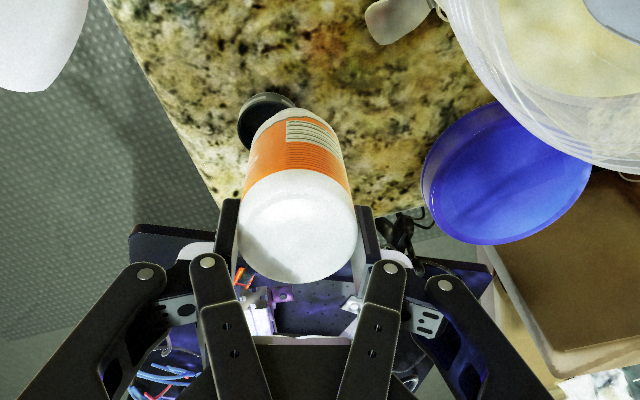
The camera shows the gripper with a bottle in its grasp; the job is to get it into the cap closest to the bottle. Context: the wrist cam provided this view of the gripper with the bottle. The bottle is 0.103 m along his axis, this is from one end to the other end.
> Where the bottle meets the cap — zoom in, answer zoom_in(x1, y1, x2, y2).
zoom_in(170, 70, 410, 310)
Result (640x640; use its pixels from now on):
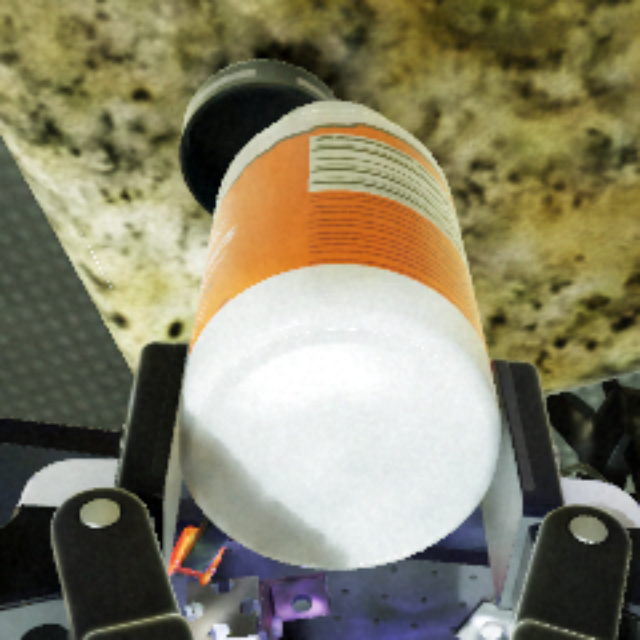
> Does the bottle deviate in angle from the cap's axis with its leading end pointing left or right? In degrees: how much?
1 degree right
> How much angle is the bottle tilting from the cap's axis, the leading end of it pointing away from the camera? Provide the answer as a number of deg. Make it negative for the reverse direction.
+5
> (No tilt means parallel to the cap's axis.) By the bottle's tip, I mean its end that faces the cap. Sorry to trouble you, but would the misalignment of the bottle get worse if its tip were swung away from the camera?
Yes
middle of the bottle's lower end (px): x=334, y=177
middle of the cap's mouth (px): x=265, y=162
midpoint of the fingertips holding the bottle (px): x=337, y=384
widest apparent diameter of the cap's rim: 161 px
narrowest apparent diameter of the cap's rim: 141 px
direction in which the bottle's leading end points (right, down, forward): [-0.06, -0.54, 0.84]
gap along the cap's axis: 8.4 mm
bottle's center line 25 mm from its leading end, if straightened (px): x=337, y=235
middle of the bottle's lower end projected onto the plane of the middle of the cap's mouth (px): x=333, y=160
